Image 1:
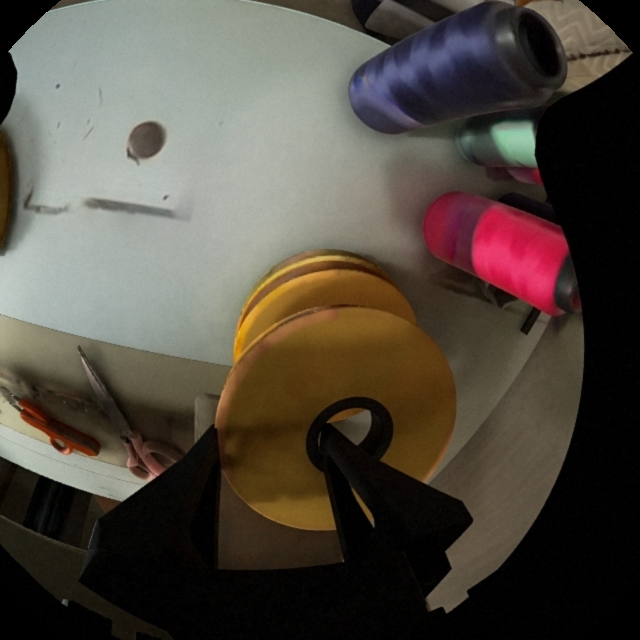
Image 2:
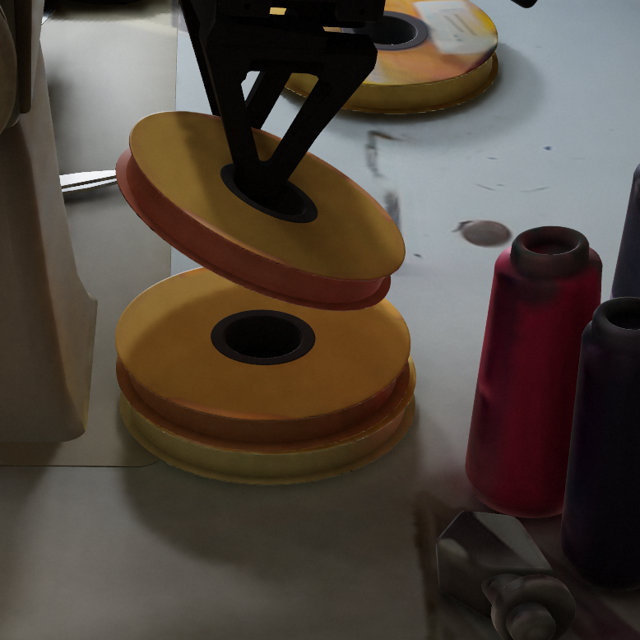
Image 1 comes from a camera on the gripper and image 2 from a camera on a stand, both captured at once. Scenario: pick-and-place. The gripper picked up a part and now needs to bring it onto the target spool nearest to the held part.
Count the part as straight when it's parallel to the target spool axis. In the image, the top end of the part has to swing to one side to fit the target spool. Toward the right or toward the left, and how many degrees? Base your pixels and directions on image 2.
Toward the left, 23.1°
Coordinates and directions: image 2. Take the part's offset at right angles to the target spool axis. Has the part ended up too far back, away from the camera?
Yes
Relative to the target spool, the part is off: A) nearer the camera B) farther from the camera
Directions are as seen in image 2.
B
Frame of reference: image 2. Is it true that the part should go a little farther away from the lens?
No
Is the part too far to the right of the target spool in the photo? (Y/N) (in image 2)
N
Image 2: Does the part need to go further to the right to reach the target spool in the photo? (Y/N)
Y
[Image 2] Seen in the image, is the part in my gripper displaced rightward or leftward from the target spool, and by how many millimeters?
Leftward, 4.7 mm
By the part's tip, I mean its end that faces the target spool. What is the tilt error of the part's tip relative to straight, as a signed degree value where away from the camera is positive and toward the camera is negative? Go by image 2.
-5.1°
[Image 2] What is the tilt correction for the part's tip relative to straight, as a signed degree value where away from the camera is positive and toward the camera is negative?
+5.1°
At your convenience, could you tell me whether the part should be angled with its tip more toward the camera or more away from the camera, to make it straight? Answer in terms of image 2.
Away
